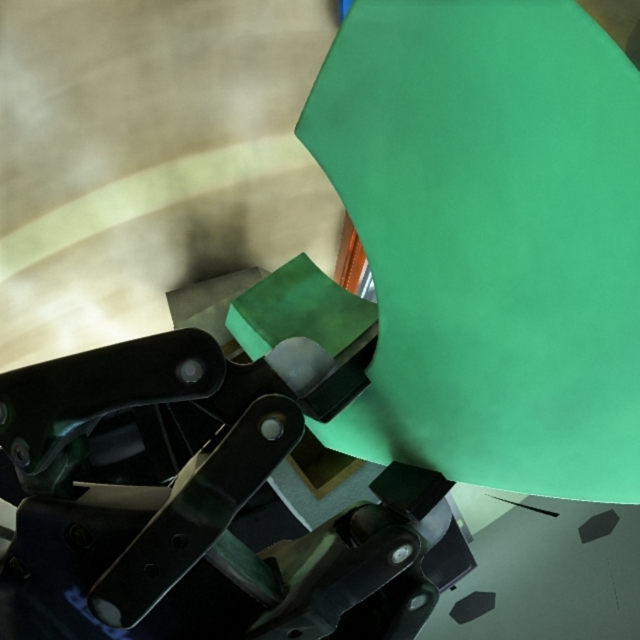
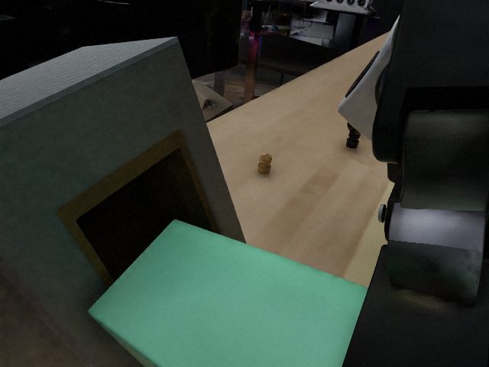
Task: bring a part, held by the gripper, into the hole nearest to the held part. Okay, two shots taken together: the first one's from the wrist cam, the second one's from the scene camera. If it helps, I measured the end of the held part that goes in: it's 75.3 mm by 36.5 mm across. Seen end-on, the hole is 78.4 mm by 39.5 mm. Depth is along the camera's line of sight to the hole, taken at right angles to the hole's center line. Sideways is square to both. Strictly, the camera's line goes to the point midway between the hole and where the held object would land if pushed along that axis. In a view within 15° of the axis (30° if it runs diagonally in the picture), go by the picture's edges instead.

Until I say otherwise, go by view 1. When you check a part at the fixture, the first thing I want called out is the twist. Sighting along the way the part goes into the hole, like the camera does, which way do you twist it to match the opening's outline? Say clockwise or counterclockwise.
clockwise

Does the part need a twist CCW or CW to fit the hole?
It needs a 6° twist CW.

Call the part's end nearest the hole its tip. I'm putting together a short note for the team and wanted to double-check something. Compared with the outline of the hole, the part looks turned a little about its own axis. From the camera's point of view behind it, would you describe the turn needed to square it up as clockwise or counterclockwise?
Clockwise

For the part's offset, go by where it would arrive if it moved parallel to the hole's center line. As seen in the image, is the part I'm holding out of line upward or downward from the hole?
upward

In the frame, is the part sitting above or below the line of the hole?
Above

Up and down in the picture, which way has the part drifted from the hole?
Up
